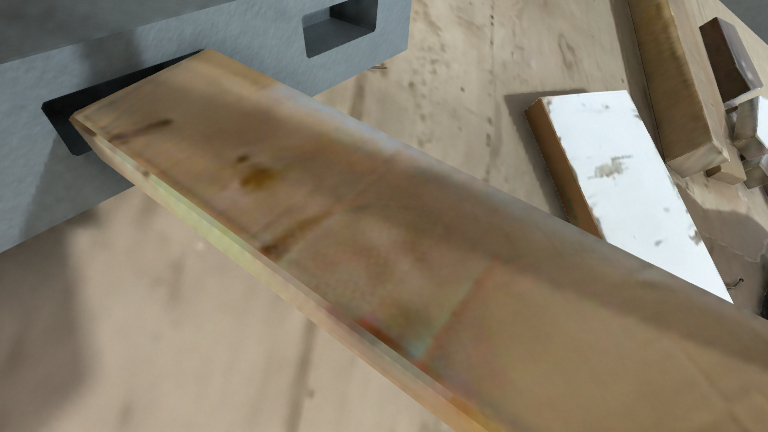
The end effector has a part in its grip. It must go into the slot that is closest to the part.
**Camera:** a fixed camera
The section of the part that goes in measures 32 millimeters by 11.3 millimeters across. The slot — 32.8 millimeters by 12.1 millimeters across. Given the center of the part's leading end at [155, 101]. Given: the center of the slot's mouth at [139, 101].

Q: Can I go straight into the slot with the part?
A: No. Turn the part 6° clockwise, as seen from its back end. Move the part 2 mm toward the bottom of the picture and 2 mm toward the viewer. Then push it straight in.
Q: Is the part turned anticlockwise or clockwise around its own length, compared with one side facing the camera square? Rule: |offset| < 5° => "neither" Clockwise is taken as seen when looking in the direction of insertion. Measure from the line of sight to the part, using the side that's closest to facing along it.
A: Clockwise
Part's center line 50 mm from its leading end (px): [332, 208]
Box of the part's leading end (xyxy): [69, 49, 218, 155]
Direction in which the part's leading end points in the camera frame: [-0.79, -0.46, 0.41]
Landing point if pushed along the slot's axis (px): [152, 98]
